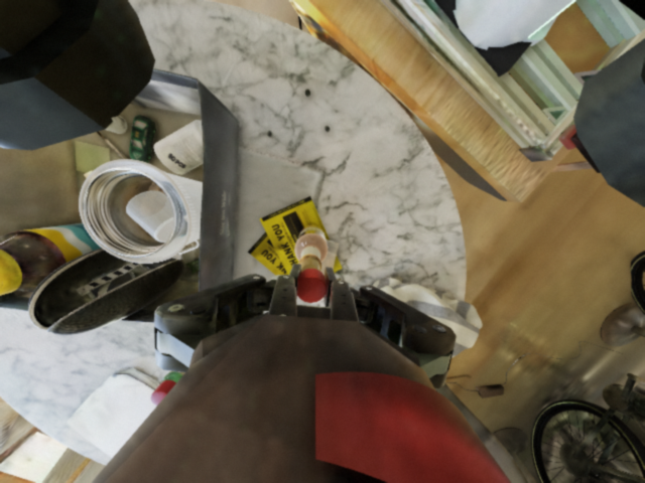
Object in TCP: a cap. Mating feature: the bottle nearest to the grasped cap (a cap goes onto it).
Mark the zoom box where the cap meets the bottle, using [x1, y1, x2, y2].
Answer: [260, 220, 370, 330]
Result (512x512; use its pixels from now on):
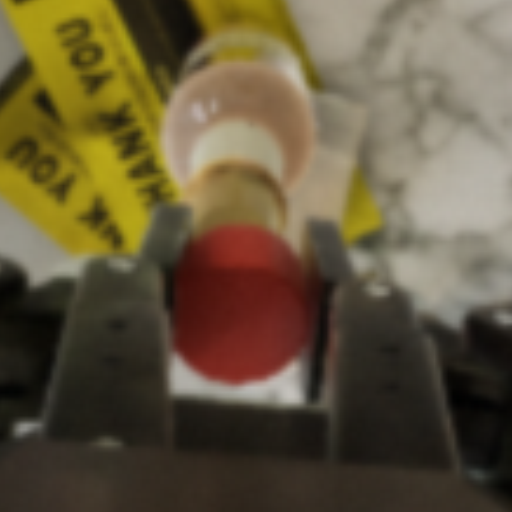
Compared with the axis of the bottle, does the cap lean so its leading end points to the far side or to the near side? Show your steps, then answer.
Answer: If it were straight, the cap would be seen about 24° from end-on
It's seen about 32° from end-on
Its tail end leans 32 - 24 = 8° to the far side, so its leading end points to the near side
Answer: Near side
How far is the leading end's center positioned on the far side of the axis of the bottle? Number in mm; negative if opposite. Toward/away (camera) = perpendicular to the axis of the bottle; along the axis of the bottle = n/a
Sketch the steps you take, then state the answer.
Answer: Leading end at (240,280), bottle at (232,242)
Gap along the axis ≈ 35.4 mm
Pushed straight on, it lands at (242,212)
Its miss has a component of 30.1 px to the near side
Scale that way ≈ 4.26 px/mm
Offset = 30.1 / 4.26 = 7.1 mm
Answer: -7.1
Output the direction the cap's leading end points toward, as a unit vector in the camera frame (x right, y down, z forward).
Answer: [-0.03, -0.35, 0.93]
